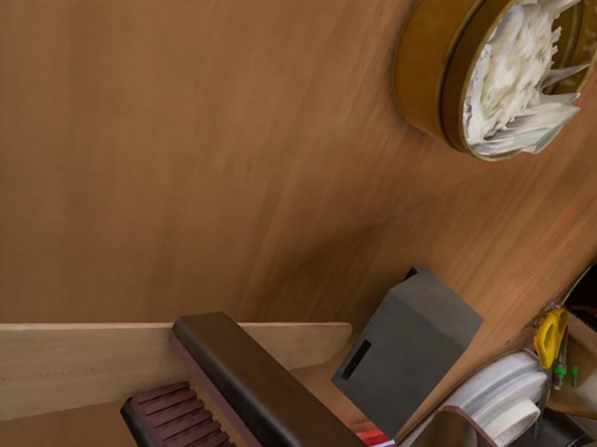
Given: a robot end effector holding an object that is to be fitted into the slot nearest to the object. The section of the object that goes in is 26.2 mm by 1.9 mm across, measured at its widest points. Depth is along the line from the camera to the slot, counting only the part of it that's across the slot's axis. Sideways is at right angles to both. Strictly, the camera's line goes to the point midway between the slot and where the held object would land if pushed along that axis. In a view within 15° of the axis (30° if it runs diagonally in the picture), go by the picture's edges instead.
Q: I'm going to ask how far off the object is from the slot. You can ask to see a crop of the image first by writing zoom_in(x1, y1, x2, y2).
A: zoom_in(200, 217, 430, 447)
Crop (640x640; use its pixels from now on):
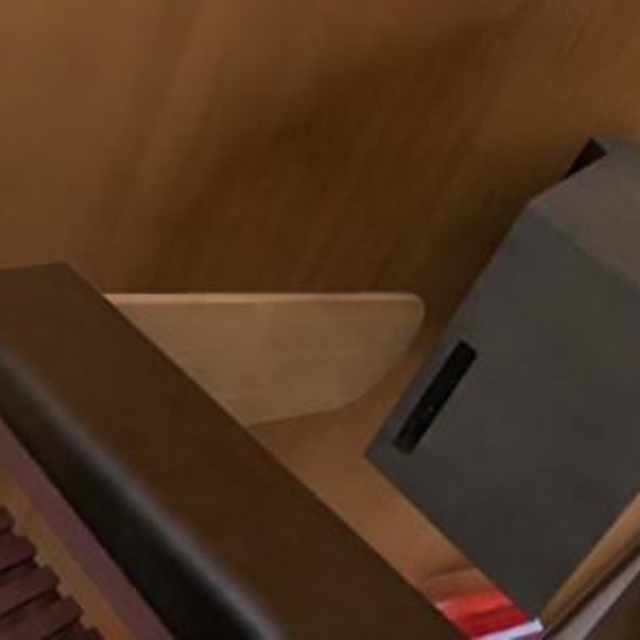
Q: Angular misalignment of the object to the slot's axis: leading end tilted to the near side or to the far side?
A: far side
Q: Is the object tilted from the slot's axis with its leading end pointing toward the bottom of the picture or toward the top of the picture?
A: down
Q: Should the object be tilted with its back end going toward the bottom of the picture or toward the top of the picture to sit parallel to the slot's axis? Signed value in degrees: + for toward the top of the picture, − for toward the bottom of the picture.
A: -12.0
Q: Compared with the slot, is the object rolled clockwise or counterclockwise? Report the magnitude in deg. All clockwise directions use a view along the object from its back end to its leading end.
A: counterclockwise, 0.6 degrees
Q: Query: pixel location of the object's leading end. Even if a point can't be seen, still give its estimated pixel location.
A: (402, 348)
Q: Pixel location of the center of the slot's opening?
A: (433, 399)
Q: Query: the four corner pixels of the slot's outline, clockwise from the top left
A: (461, 338), (479, 353), (407, 459), (390, 443)
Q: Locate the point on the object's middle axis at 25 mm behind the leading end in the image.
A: (336, 354)
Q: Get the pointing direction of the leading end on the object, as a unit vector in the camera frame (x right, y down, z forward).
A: [0.55, 0.22, 0.81]
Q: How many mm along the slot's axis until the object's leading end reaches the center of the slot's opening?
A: 1.9 mm
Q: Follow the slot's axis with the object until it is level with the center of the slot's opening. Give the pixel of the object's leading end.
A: (407, 345)
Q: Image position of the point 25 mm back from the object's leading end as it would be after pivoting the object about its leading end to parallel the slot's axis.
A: (332, 398)
